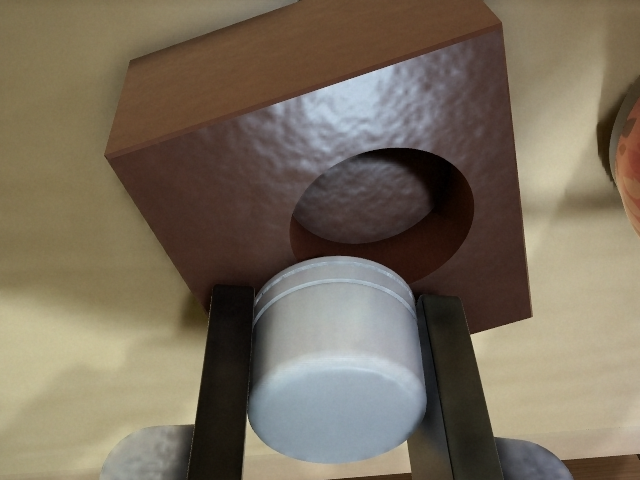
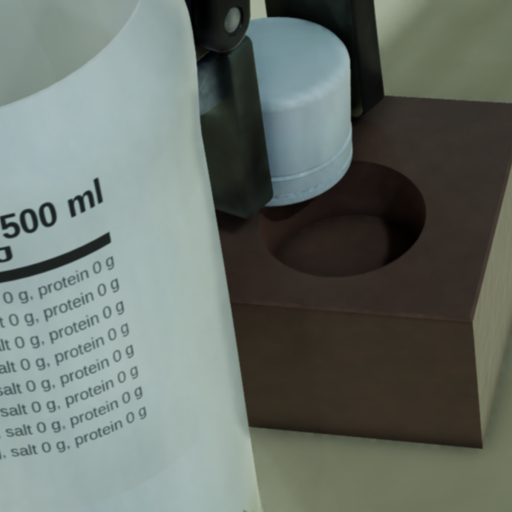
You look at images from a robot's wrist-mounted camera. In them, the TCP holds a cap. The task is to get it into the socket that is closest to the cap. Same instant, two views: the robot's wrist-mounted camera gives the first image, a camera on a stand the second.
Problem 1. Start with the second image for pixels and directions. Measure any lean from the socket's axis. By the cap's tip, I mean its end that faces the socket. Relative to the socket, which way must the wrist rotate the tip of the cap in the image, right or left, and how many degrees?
Right, 3.8 degrees

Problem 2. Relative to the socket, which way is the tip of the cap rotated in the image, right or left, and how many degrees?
Left, 3.8 degrees

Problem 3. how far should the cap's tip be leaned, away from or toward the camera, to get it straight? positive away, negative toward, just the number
+3.3°

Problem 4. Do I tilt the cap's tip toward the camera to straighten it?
No.

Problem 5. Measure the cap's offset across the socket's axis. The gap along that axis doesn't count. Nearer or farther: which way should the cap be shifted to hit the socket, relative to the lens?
Nearer

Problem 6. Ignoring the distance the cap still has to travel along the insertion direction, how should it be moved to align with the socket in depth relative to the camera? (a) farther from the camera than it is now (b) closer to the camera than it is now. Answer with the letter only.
b

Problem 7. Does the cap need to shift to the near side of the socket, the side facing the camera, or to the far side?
near

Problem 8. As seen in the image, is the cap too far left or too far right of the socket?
Too far left

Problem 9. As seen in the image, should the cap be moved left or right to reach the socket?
Right
